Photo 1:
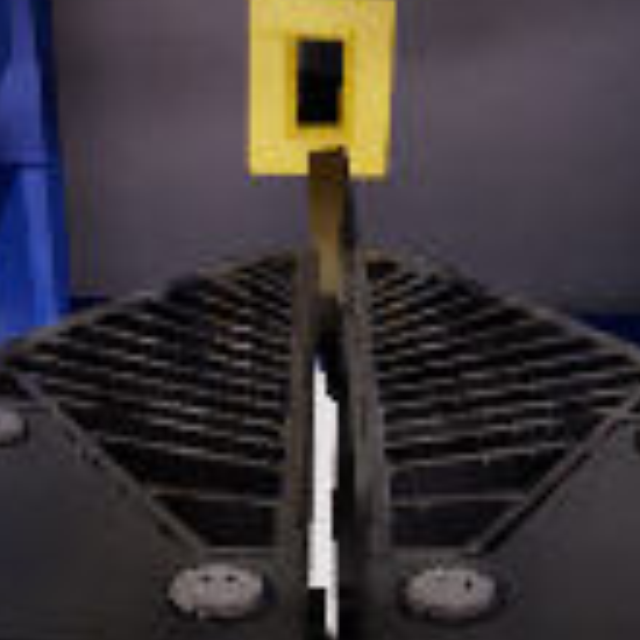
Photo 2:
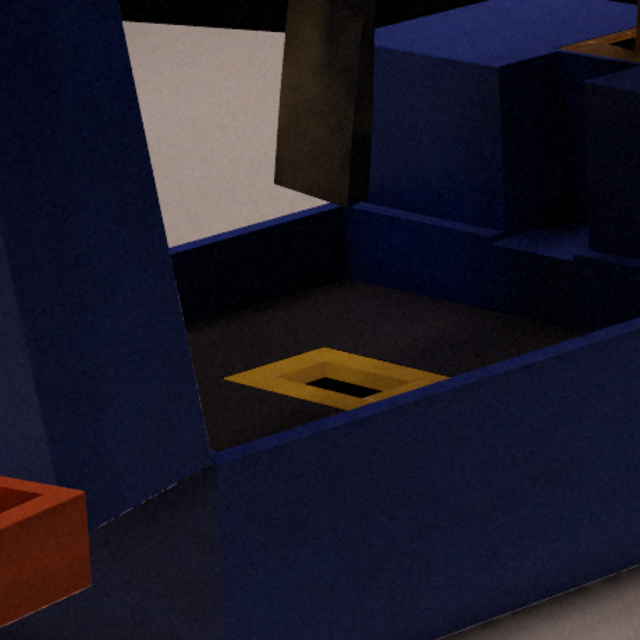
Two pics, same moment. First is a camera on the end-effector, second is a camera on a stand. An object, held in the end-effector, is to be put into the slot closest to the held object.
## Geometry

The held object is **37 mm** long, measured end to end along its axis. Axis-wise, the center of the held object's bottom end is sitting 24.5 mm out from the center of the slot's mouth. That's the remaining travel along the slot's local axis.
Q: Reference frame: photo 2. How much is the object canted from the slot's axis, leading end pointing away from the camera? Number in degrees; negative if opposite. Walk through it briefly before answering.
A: If it were straight, the object would be seen about 76° from end-on
It's seen about 69° from end-on
Its back end leans 76 - 69 = 7° towards the camera, so its leading end points away from the camera
Final answer: 7
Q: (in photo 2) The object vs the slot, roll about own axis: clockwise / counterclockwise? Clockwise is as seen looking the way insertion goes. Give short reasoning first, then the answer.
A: Across its leading end, its midline runs from [284, 179] to [357, 203]
Matched to the slot, that would run from [289, 178] to [352, 205]
So it's rolled about 9° counterclockwise
Final answer: Counterclockwise
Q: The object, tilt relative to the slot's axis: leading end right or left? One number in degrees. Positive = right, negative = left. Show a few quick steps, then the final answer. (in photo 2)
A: Leading end at [321, 191]
20 mm back along its center line: [330, 38]
If it were straight, that would be at [312, 33]
The difference has a component of 17.0 px right
At about 8.21 px/mm, that's 17.0 / 8.21 = 2.1 mm
Its back end leans asin(2.1 / 20) = 6° that way, so its leading end points left
Final answer: -6
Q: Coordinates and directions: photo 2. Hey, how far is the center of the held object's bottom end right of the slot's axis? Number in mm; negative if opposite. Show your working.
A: Leading end at [321, 191], slot at [343, 379]
Gap along the axis ≈ 24.5 mm
Pushed straight in, it lands at [331, 382]
Its miss has a component of 12.3 px left
Scale that way ≈ 8.03 px/mm
Offset = 12.3 / 8.03 = 1.5 mm
Final answer: -1.5
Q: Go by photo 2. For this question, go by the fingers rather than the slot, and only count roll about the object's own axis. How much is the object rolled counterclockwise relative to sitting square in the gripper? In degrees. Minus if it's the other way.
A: 9
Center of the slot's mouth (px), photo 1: [319, 88]
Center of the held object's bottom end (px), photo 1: [332, 194]
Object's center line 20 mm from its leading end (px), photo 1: [332, 275]
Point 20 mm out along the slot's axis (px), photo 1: [316, 171]
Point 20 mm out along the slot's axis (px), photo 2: [335, 224]
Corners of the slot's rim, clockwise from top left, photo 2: [280, 376], [325, 362], [406, 382], [361, 396]
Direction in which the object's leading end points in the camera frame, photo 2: [-0.06, 0.92, 0.38]
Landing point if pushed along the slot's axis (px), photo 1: [335, 89]
